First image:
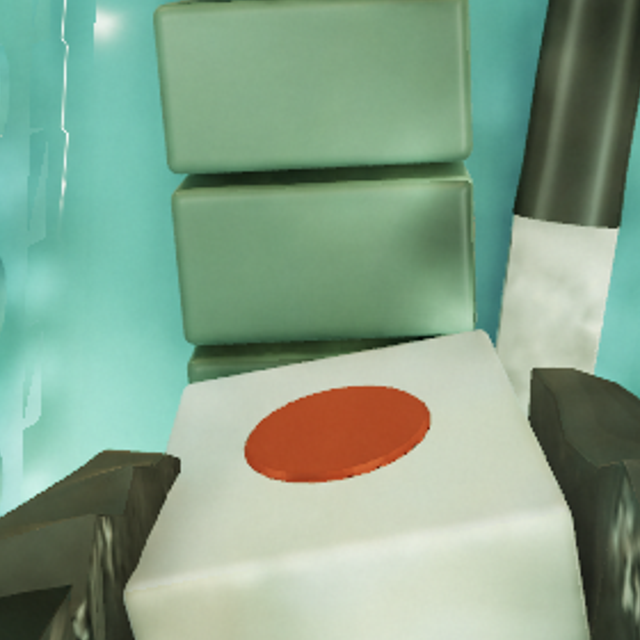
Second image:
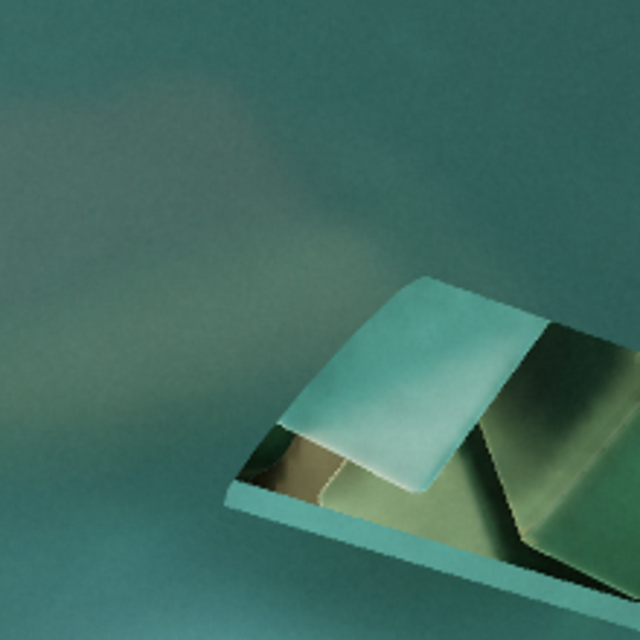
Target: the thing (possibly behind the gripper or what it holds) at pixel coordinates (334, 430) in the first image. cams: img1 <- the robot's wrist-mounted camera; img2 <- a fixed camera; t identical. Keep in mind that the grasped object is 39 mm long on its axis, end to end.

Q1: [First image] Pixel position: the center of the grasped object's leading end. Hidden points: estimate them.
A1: (349, 434)
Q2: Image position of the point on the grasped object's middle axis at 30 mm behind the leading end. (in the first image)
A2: (362, 592)
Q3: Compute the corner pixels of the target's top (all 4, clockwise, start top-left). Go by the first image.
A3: (183, 361), (478, 349), (482, 498), (197, 507)
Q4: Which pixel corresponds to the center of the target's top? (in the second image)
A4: (545, 343)
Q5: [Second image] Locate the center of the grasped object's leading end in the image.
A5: (451, 323)
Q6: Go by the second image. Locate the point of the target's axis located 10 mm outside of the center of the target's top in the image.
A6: (442, 292)
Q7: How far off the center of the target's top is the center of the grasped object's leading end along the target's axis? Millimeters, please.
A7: 6.7 mm
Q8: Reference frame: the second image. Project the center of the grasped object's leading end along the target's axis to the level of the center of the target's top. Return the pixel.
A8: (518, 357)
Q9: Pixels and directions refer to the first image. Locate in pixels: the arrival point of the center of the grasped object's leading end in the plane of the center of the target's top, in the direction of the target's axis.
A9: (350, 408)
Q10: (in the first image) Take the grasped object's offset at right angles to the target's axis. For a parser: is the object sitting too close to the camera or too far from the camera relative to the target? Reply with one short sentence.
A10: It is too close to the camera.
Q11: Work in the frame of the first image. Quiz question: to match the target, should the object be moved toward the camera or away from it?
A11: Away from it
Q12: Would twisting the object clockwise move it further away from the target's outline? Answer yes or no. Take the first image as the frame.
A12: No
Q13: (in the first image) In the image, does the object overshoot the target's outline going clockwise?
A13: No.
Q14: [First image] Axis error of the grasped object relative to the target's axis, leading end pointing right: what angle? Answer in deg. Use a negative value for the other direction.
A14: -3
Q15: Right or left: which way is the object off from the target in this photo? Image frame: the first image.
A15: It's off to the right.
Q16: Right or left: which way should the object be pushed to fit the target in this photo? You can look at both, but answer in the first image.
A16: It should be pushed to the left.
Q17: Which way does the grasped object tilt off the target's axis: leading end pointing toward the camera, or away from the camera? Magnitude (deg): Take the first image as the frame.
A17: 0°
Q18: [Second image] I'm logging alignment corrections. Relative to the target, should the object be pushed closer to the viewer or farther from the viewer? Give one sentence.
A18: It should be pushed closer to the viewer.
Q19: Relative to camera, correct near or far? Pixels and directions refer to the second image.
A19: Near
